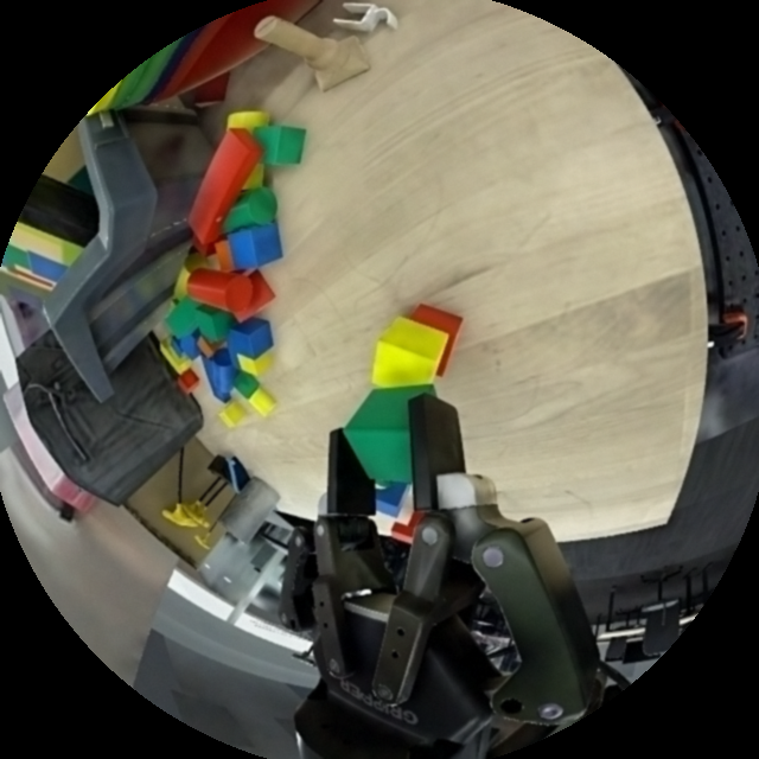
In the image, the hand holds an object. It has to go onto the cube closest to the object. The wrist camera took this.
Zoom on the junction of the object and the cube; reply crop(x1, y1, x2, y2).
crop(330, 290, 510, 470)
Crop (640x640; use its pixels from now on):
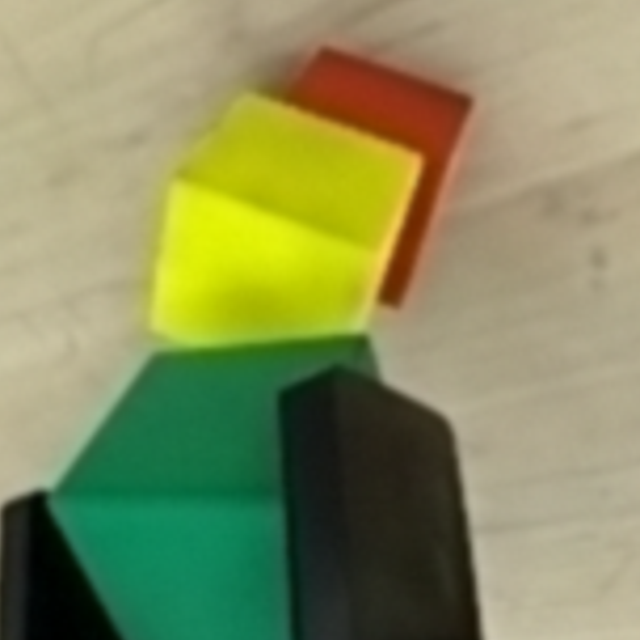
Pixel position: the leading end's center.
(289, 434)
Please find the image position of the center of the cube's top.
(252, 296)
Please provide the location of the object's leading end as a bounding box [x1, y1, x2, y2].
[152, 328, 422, 517]
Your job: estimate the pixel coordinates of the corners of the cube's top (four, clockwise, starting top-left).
(168, 175), (380, 255), (327, 406), (144, 330)
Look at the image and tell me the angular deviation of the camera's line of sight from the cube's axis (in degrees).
42 degrees
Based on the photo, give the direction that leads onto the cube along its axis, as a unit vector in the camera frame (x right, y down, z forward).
[0.41, -0.58, 0.71]
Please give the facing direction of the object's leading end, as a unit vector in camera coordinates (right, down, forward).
[0.39, -0.53, 0.75]
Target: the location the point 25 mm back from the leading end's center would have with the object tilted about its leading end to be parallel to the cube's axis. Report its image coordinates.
(214, 581)
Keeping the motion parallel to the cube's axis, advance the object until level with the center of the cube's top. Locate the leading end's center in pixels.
(330, 350)
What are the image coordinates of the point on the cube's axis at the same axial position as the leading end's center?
(203, 375)
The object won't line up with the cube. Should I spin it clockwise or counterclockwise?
Spin it 32° clockwise.
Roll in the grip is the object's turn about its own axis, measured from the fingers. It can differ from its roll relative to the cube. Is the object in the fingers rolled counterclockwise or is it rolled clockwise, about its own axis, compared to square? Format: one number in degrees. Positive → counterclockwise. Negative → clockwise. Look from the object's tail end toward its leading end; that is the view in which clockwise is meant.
-19
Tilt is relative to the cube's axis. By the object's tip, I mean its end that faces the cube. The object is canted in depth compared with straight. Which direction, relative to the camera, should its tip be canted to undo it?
Toward the camera
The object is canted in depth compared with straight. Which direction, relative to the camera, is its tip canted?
Away from the camera
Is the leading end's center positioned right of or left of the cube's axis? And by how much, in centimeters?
right, 1.33 cm
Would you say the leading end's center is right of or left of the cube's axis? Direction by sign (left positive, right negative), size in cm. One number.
-1.33
